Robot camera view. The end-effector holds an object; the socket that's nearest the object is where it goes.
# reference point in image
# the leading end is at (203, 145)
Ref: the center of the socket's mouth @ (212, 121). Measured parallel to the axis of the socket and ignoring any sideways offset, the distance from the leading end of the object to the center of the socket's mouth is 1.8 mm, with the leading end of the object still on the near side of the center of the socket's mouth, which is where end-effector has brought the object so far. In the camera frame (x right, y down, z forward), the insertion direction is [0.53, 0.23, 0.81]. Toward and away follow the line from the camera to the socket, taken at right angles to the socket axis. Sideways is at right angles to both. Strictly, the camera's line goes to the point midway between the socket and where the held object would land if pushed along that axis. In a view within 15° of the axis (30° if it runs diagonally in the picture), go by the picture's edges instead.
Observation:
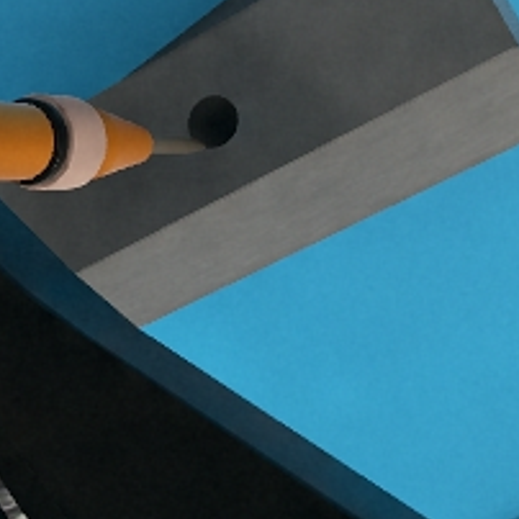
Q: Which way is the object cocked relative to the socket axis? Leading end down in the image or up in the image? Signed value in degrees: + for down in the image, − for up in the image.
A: -10
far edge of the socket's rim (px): (190, 111)
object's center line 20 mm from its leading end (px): (129, 144)
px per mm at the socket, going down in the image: 7.4
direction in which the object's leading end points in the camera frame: [0.58, 0.05, 0.82]
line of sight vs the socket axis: 26°
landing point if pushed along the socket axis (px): (208, 148)
